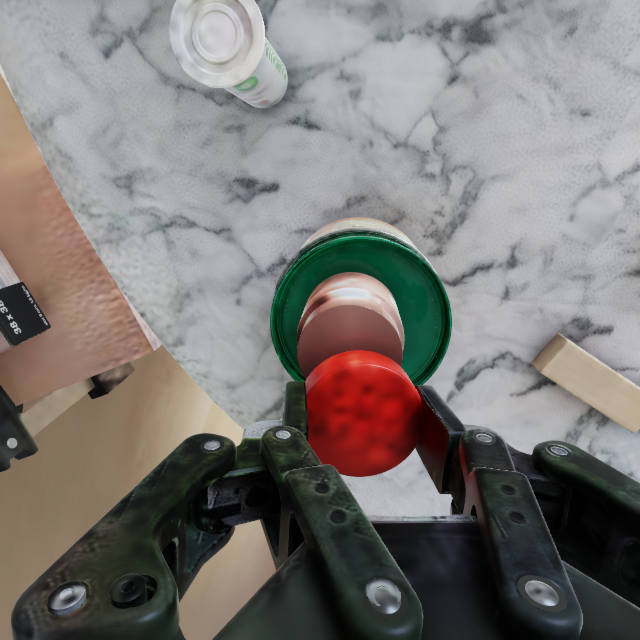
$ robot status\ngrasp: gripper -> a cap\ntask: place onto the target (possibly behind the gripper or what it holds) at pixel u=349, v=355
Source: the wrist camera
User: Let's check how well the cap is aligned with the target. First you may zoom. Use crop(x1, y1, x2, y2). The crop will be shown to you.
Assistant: crop(220, 210, 510, 500)
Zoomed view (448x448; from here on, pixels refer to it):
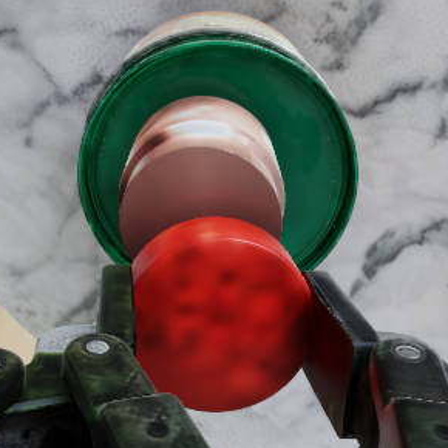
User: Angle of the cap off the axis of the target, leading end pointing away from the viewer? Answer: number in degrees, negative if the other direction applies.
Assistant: 3
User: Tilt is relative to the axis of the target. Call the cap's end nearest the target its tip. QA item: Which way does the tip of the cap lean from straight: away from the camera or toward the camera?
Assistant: The tip leans 3° away from the camera.
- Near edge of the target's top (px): (201, 145)
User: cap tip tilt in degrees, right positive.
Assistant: -7
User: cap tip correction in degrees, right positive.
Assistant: 7
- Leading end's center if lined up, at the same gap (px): (199, 234)
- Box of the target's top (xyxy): [119, 145, 281, 297]
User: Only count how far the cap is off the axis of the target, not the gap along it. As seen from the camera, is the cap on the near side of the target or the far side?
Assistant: far
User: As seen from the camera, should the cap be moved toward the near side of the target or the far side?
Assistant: near
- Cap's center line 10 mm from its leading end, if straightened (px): (212, 323)
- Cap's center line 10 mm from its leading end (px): (217, 321)
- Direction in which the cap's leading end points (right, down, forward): [-0.05, -0.26, 0.96]
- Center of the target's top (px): (200, 224)
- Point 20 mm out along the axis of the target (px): (198, 260)
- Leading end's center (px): (212, 301)
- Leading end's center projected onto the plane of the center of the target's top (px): (212, 290)
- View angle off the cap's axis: 27 degrees
